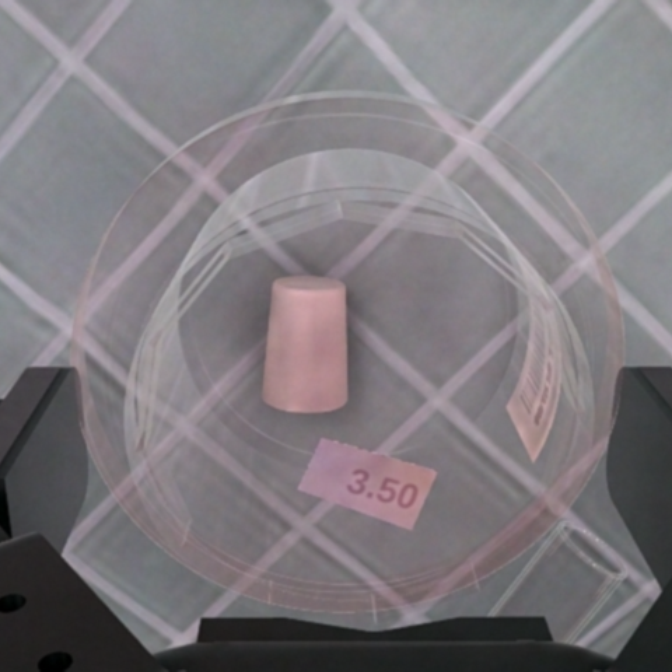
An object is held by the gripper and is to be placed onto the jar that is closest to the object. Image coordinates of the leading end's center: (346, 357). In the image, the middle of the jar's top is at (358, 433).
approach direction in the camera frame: [-0.01, -0.32, 0.95]
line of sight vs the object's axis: 22°
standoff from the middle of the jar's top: 3.6 mm
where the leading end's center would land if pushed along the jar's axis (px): (345, 350)

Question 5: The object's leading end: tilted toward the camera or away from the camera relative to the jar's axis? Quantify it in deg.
1° toward

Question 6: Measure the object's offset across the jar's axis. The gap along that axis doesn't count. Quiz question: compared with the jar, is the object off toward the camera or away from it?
Toward it

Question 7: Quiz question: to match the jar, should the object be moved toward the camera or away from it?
Away from it
